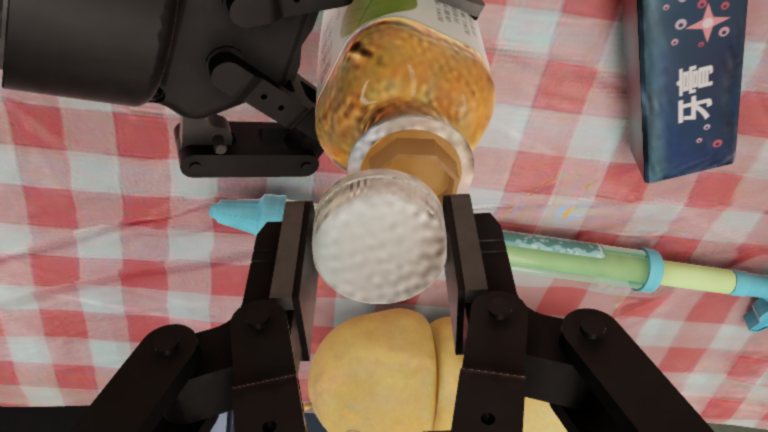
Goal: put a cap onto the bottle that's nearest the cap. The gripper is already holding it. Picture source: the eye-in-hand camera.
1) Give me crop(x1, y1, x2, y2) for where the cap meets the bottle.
crop(300, 0, 580, 280)
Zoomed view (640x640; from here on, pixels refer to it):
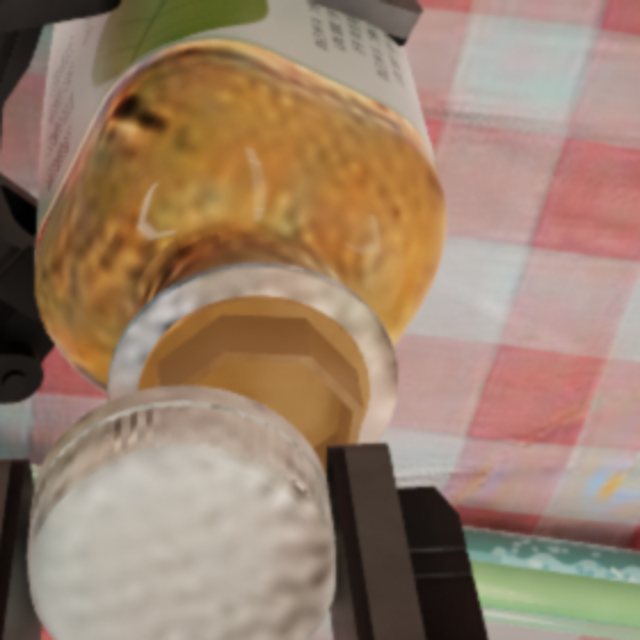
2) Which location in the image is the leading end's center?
(181, 514)
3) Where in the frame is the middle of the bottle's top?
(258, 439)
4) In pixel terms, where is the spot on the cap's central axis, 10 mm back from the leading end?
(182, 563)
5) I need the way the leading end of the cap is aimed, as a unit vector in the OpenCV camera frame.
[-0.01, -0.56, 0.83]
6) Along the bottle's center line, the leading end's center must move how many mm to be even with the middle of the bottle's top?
30.6 mm
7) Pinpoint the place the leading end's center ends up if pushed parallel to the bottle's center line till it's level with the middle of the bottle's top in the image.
(175, 368)
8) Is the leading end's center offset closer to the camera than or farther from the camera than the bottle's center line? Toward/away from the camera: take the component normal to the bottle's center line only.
closer
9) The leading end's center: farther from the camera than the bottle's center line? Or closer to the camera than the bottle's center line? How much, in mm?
12.9 mm closer
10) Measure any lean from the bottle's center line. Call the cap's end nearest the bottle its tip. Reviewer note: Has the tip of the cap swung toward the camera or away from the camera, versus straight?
The tip has swung 5° away from the camera.
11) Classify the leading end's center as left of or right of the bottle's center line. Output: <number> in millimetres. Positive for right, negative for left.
-10.5
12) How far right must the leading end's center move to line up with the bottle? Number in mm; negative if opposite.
10.5
